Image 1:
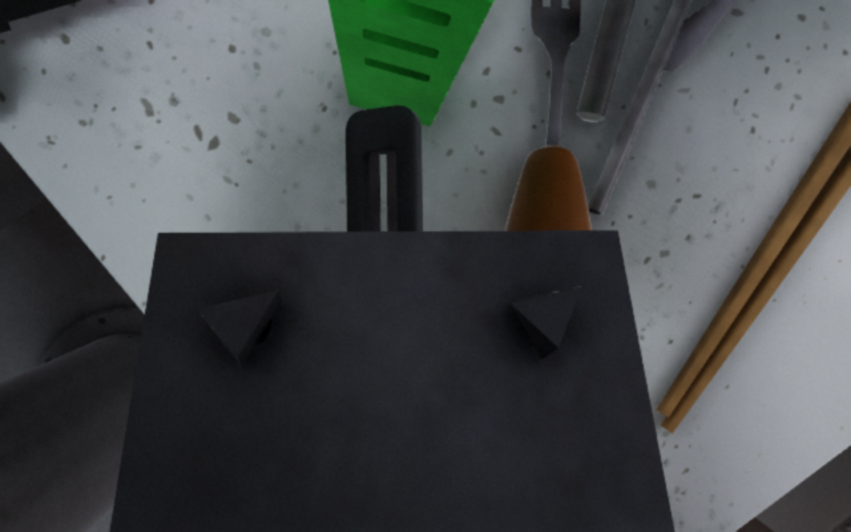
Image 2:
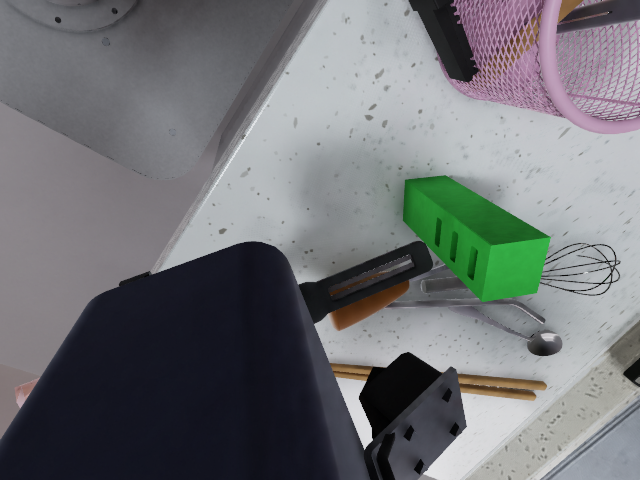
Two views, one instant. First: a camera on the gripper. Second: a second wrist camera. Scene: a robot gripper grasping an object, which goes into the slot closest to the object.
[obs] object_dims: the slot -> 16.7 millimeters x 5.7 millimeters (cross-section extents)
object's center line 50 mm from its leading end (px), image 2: (335, 291)
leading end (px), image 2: (428, 253)
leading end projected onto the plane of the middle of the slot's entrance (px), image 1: (400, 37)
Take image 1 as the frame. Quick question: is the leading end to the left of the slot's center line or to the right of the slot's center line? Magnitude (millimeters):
0 mm
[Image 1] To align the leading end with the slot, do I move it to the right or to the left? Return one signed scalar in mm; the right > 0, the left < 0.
0
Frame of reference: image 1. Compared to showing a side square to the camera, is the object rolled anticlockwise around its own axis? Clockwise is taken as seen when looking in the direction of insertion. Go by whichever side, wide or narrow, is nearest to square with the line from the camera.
yes
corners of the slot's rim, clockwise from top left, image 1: (362, 27), (439, 50), (436, 59), (363, 38)
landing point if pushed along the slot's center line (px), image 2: (457, 249)
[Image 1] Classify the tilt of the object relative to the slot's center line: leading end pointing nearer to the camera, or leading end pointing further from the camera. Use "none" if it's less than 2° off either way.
further
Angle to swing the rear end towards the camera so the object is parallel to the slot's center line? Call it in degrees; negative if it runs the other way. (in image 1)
-4
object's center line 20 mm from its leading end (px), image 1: (384, 205)
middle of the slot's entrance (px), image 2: (453, 246)
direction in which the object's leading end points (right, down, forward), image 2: [0.93, -0.37, 0.08]
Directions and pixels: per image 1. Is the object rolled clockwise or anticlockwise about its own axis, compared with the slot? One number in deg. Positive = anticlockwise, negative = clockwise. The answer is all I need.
26
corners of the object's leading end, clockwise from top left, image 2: (421, 240), (425, 240), (435, 267), (431, 266)
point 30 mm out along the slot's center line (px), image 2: (397, 254)
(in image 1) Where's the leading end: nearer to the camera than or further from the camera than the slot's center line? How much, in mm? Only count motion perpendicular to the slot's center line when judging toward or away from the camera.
nearer, 4 mm
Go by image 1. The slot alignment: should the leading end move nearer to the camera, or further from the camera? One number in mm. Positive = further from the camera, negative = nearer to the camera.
4
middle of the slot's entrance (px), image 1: (400, 44)
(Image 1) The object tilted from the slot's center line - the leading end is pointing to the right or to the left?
left
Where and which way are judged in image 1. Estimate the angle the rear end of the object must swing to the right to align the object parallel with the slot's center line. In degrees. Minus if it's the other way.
-14
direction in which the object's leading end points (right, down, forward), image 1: [-0.02, -1.00, 0.00]
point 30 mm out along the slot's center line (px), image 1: (368, 179)
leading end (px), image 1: (382, 109)
